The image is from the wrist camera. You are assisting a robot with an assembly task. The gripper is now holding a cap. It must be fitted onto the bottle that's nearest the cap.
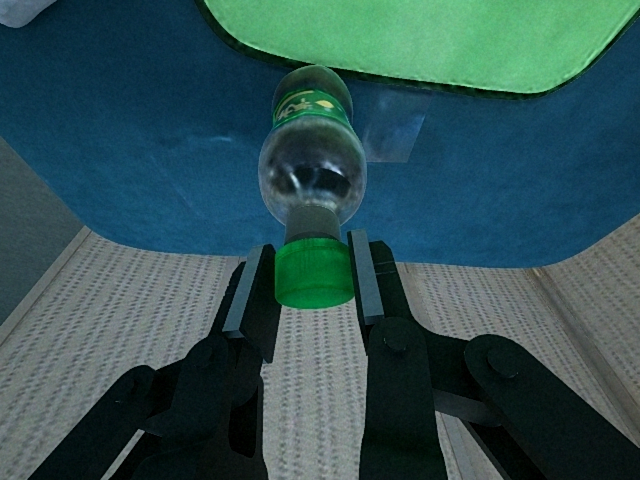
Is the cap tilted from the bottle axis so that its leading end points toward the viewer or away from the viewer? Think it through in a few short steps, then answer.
If it were straight, the cap would be seen about 54° from end-on
It's seen about 64° from end-on
Its back end leans 64 - 54 = 10° away from the viewer, so its leading end points toward the viewer
Final answer: Toward
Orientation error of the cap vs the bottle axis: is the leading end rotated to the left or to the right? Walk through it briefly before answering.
Leading end at x=313, y=256
10 mm back along its center line: x=315, y=280
If it were straight, that would be at x=313, y=278
The difference has a component of 1.3 px to the right
At about 2.65 px/mm, that's 1.3 / 2.65 = 0.5 mm
Its back end leans asin(0.5 / 10) = 3° that way, so its leading end points to the left
Final answer: Left
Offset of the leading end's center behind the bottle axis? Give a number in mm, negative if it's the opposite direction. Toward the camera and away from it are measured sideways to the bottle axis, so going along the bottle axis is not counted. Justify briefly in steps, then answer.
Leading end at x=313, y=256, bottle at x=312, y=251
Gap along the axis ≈ 6.9 mm
Pushed straight on, it lands at x=313, y=243
Its miss has a component of 7.9 px toward the viewer
Scale that way ≈ 1.45 px/mm
Offset = 7.9 / 1.45 = 5.4 mm
Final answer: -5.4
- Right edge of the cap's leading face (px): x=351, y=254
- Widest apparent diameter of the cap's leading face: 77 px
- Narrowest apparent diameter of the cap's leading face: 34 px
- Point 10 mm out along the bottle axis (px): x=312, y=270
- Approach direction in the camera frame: [-0.02, -0.76, 0.64]
